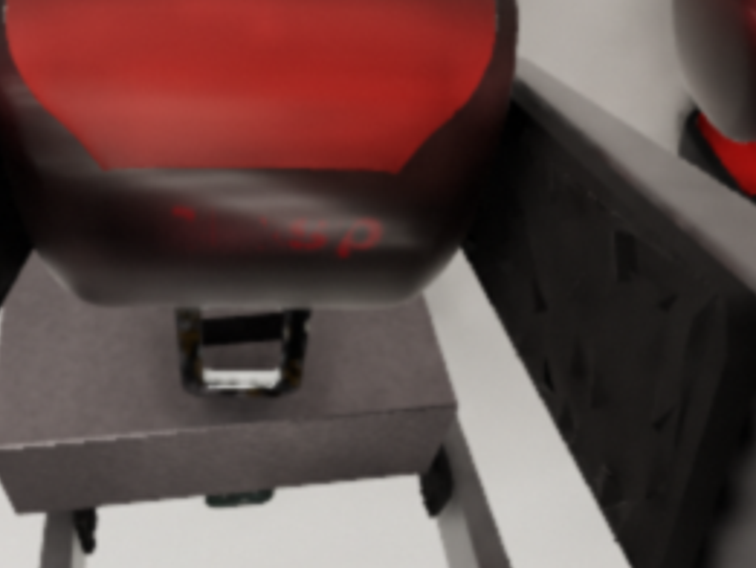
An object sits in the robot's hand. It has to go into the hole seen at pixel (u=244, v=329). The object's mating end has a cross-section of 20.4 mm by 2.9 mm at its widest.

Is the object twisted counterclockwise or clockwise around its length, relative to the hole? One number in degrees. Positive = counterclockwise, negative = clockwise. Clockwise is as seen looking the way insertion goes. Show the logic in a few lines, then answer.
Across its leading end, its midline runs from (188, 391) to (293, 391)
Matched to the hole, that would run from (188, 396) to (292, 386)
So it's rolled about 6° clockwise
Answer: -6

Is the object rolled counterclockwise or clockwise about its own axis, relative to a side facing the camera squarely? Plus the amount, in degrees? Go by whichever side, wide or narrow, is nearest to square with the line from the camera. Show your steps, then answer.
Across its leading end, its midline runs from (188, 391) to (293, 391)
Square to the camera, that would run from (188, 390) to (293, 392)
So it's rolled about 1° counterclockwise
Answer: 1° counterclockwise

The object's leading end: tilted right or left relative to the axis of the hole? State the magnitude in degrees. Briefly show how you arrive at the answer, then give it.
Leading end at (241, 391)
50 mm back along its center line: (245, 206)
If it were straight, that would be at (249, 204)
The difference has a component of 3.5 px left
At about 7.83 px/mm, that's 3.5 / 7.83 = 0.4 mm
Its back end leans asin(0.4 / 50) = 0° that way
Answer: 0°

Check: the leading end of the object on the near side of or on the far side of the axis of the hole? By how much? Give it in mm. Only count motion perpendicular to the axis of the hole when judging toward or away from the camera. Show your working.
Leading end at (241, 391), hole at (244, 329)
Gap along the axis ≈ 3.2 mm
Pushed straight in, it lands at (240, 400)
Its miss has a component of 71.0 px to the near side
Scale that way ≈ 4.89 px/mm
Offset = 71.0 / 4.89 = 14.5 mm
Answer: 14.5 mm to the near side

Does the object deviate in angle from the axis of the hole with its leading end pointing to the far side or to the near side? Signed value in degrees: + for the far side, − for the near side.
0

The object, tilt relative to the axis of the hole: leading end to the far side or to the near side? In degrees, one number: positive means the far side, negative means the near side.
0
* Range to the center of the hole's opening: 15.2 cm
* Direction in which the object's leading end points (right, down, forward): [-0.03, 0.68, 0.73]
